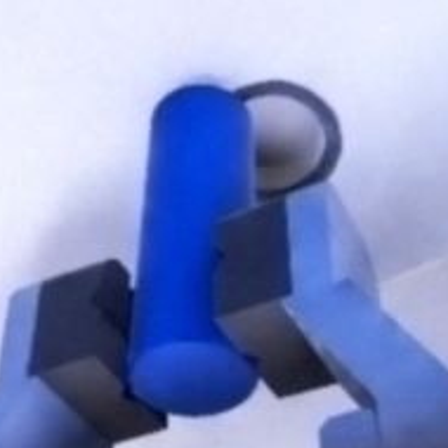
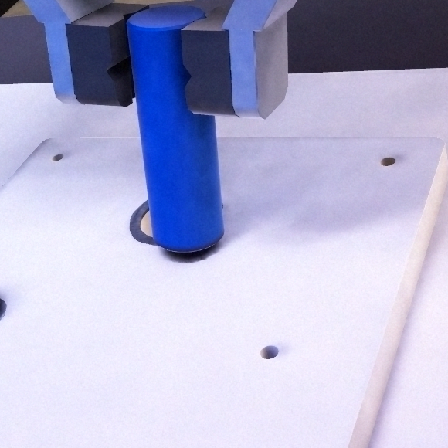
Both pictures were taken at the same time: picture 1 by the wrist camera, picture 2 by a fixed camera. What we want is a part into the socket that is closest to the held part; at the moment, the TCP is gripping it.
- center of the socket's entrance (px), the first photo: (271, 144)
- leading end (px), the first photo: (201, 124)
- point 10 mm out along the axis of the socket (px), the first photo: (274, 176)
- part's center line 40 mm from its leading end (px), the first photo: (194, 322)
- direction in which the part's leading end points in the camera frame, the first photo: [0.07, -0.69, 0.72]
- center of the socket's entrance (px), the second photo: (175, 215)
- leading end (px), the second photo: (188, 234)
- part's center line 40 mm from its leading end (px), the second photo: (170, 61)
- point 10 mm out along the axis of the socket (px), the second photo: (164, 179)
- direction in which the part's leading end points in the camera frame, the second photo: [0.11, 0.90, 0.43]
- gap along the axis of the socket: 1.9 mm
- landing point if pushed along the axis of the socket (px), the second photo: (190, 241)
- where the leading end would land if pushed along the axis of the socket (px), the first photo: (201, 118)
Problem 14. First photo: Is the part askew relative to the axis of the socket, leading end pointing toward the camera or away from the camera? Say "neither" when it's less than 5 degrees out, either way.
toward
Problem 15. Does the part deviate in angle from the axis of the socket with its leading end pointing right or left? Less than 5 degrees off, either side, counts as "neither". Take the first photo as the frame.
neither
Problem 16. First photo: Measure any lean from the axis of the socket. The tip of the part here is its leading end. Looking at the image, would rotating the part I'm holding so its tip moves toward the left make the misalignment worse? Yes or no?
No
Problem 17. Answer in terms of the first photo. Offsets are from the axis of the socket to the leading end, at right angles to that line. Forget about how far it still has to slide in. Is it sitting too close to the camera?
Yes
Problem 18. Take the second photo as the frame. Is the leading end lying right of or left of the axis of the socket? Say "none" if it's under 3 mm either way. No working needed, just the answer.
none
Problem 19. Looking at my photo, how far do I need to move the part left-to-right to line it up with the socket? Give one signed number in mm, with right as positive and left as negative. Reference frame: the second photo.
-1.5 mm
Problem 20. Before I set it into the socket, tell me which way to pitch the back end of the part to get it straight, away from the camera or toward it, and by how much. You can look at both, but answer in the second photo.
Toward the camera by 4.8°
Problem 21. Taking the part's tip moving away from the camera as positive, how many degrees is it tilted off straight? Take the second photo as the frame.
-4.8°
